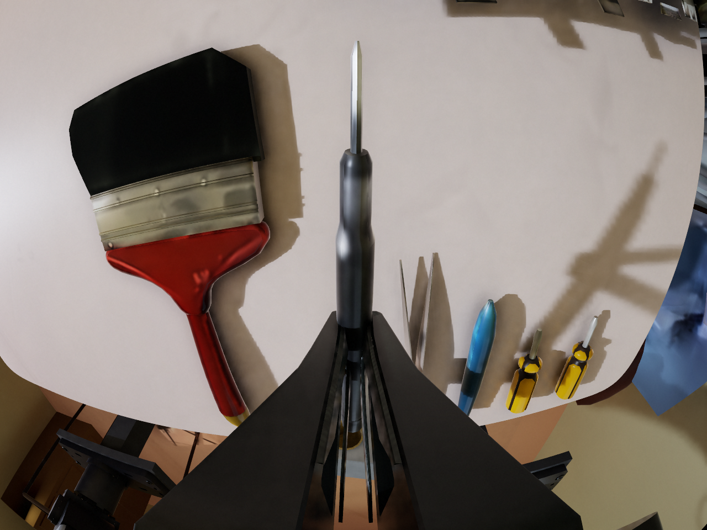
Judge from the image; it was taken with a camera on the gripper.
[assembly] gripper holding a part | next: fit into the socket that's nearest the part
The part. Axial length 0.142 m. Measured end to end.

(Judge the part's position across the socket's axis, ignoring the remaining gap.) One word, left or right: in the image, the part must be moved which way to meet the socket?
left
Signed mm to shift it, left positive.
3.7 mm
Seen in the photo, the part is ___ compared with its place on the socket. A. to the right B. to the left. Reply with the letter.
A
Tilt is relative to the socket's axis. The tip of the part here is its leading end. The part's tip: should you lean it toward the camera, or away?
toward
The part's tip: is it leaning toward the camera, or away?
away
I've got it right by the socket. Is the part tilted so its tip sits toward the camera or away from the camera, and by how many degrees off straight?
Tip away from the camera, 12.6°
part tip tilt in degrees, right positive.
-2.2
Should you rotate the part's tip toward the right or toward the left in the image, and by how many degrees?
Toward the right, 2.2°
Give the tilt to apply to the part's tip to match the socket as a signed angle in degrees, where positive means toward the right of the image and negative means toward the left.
+2.2°
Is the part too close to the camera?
No.
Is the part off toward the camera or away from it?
away
